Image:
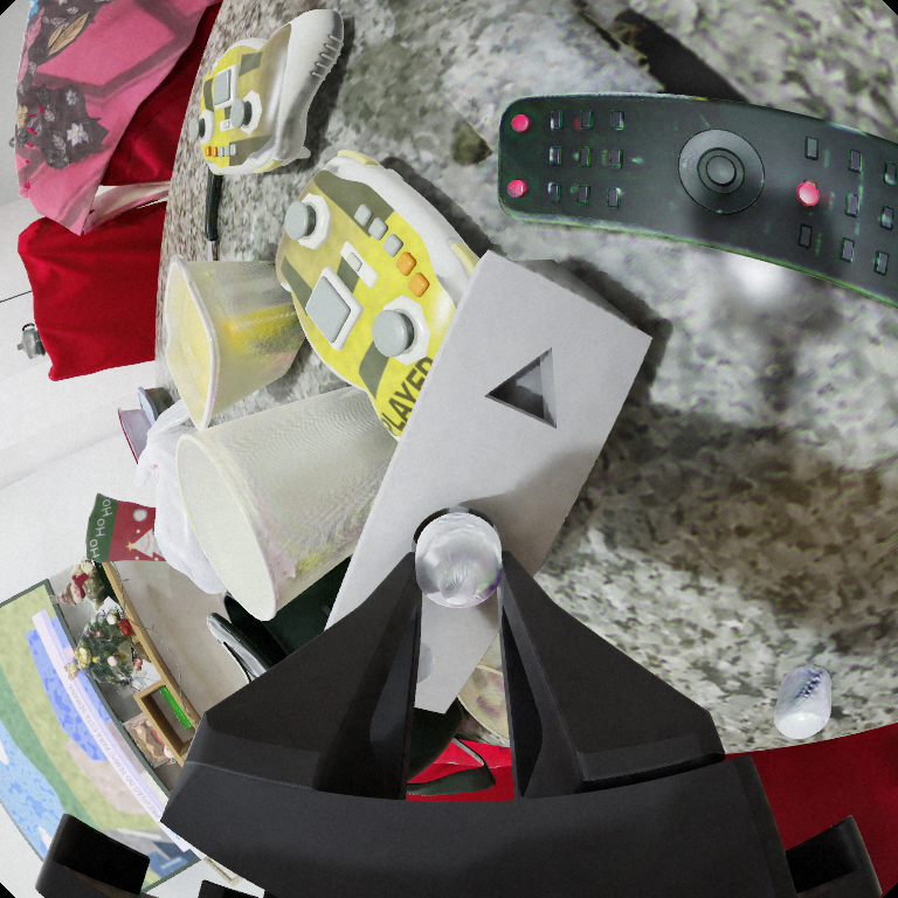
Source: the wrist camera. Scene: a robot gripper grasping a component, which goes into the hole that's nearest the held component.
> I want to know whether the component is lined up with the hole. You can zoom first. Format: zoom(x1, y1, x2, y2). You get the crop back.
zoom(370, 450, 530, 610)
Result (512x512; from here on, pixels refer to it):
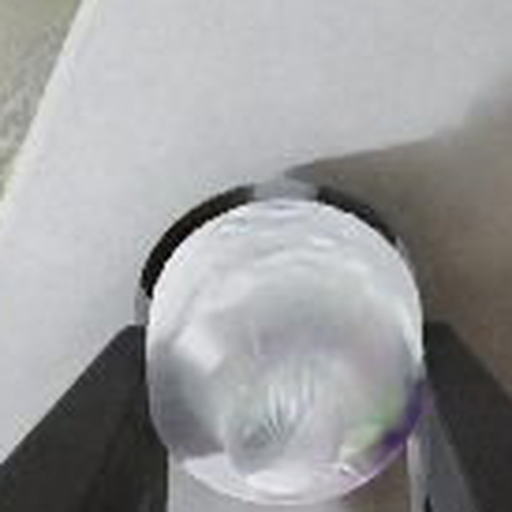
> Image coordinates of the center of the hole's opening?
(277, 311)
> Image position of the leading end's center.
(286, 316)
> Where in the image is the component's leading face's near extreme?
(264, 195)
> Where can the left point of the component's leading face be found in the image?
(154, 332)
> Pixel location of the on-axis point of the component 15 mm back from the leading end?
(283, 410)
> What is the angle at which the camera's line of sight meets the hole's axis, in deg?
29°
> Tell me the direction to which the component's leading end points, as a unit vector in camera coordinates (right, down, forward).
[0.03, -0.26, 0.96]
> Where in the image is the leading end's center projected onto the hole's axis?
(283, 343)
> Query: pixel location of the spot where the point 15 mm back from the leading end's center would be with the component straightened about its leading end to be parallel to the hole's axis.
(303, 410)
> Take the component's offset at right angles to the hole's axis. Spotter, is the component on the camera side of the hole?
Yes
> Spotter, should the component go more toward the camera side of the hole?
No
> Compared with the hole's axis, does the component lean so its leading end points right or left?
Right
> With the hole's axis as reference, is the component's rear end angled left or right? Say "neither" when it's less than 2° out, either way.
Left
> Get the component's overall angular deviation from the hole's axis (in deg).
6°
